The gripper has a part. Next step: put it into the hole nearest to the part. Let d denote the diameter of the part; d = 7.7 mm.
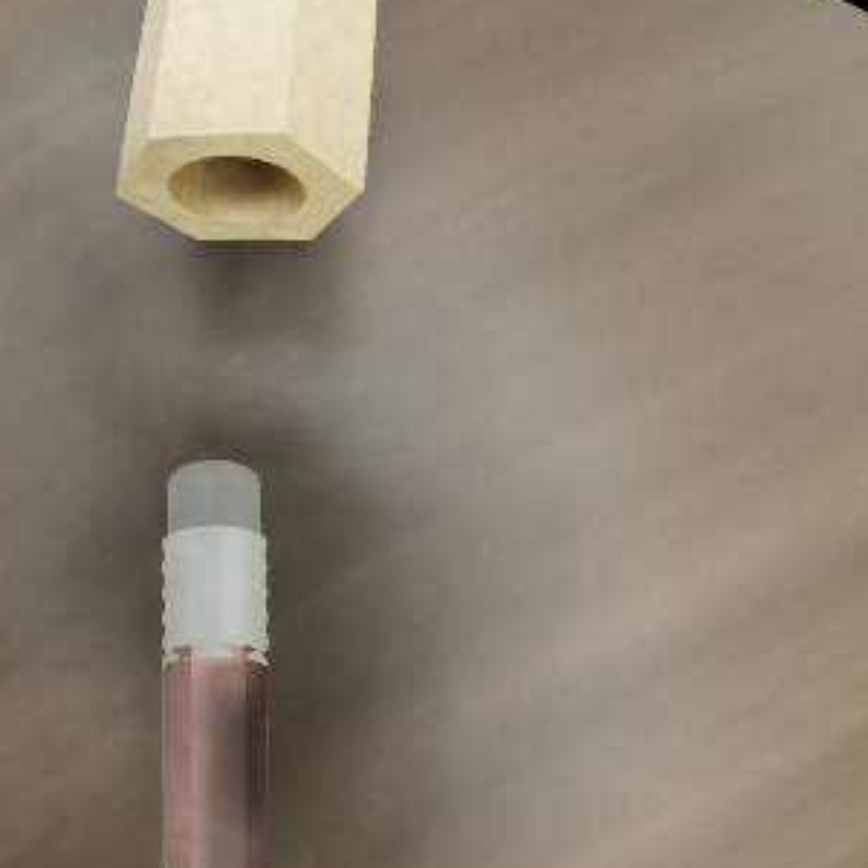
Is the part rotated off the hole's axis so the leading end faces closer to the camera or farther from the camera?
farther
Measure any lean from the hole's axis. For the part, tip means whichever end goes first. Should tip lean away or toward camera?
toward
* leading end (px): (213, 472)
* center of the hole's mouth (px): (236, 190)
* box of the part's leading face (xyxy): [168, 455, 259, 488]
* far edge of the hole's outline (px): (233, 222)
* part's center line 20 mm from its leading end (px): (216, 720)
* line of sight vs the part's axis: 67°
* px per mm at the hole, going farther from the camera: 6.0
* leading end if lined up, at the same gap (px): (206, 472)
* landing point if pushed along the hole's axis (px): (243, 190)
